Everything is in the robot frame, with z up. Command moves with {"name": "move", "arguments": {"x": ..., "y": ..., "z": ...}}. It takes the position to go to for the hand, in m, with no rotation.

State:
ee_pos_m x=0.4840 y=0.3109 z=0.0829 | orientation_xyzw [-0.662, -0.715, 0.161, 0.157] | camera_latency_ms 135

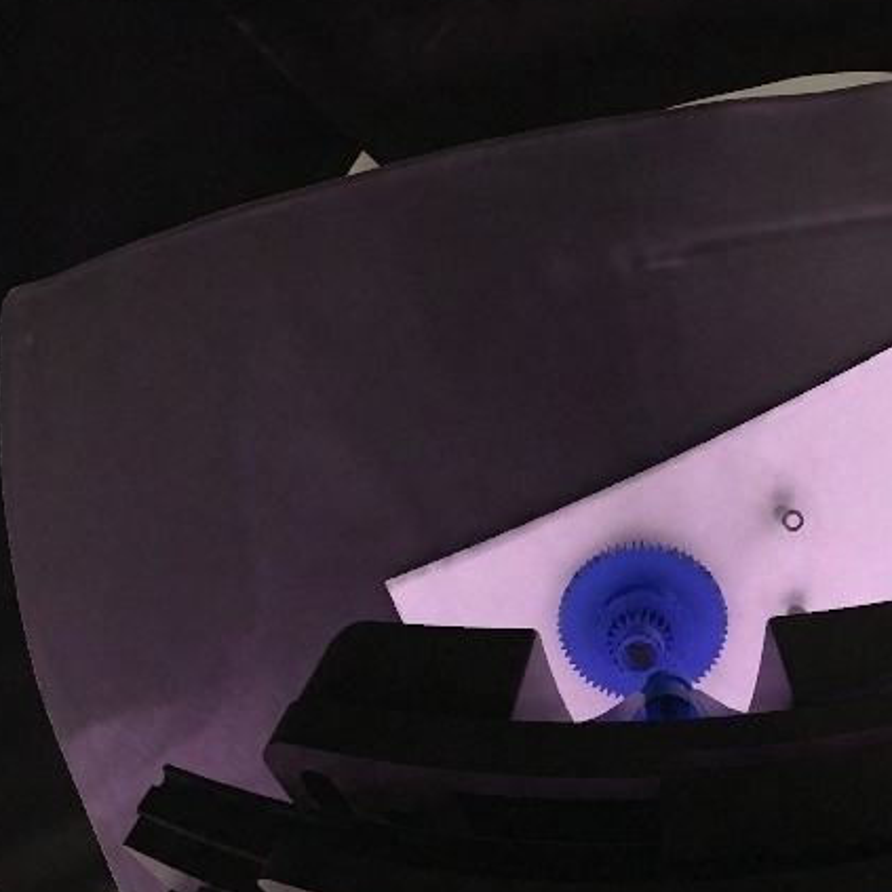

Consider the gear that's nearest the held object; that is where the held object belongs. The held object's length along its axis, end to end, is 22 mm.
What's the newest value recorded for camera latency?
135 ms
